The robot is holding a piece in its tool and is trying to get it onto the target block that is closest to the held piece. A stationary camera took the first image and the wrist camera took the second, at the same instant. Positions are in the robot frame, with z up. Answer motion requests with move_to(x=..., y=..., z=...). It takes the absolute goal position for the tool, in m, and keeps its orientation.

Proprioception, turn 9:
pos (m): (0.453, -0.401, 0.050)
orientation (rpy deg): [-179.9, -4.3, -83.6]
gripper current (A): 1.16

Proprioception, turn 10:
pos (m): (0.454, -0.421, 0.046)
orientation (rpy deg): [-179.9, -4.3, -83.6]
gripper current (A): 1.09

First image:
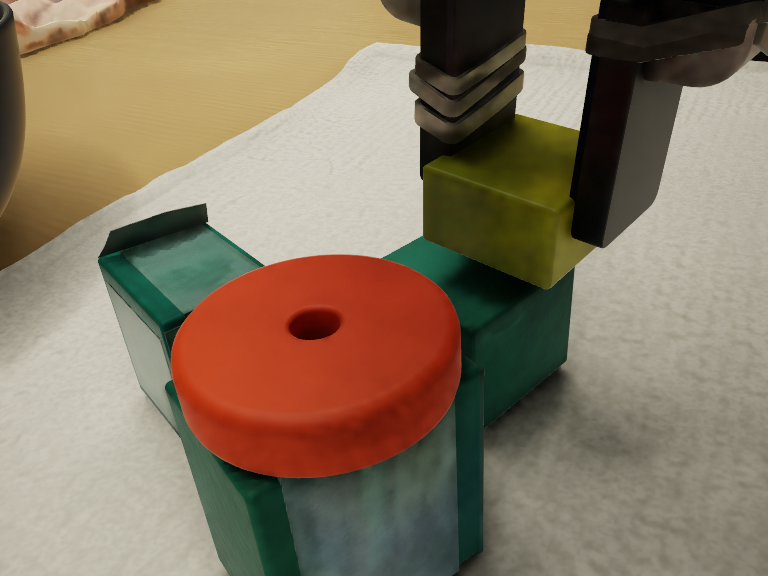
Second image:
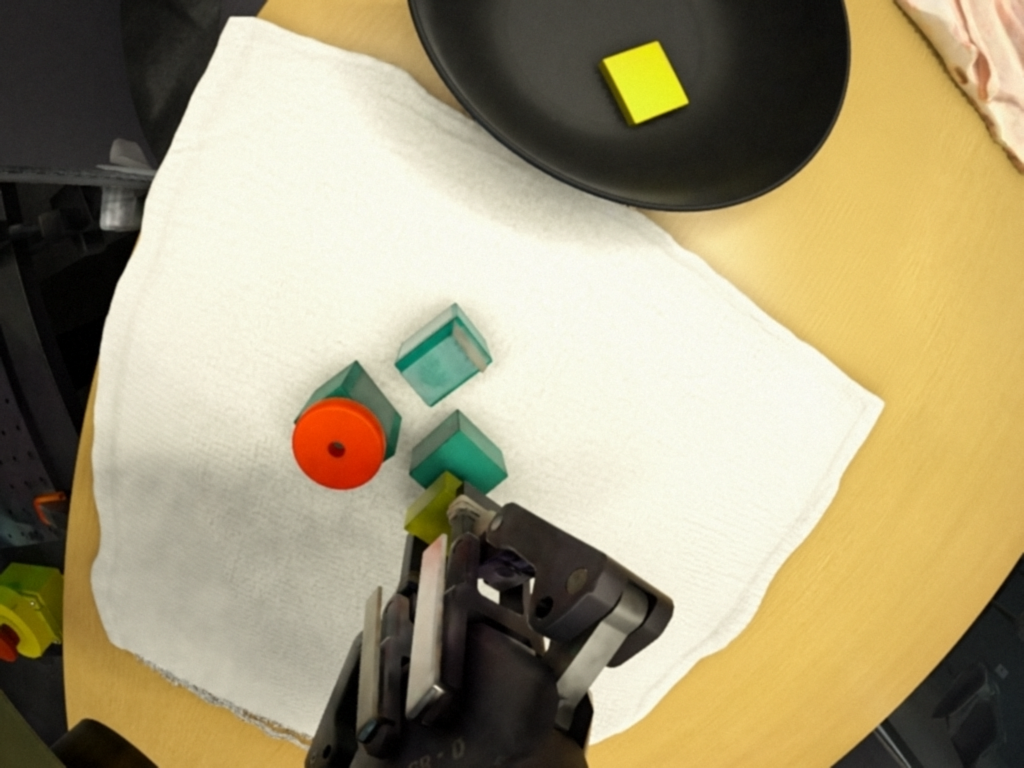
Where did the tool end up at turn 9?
(0.453, -0.401, 0.050)
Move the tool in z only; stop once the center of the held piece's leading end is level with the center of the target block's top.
move_to(x=0.454, y=-0.421, z=0.037)
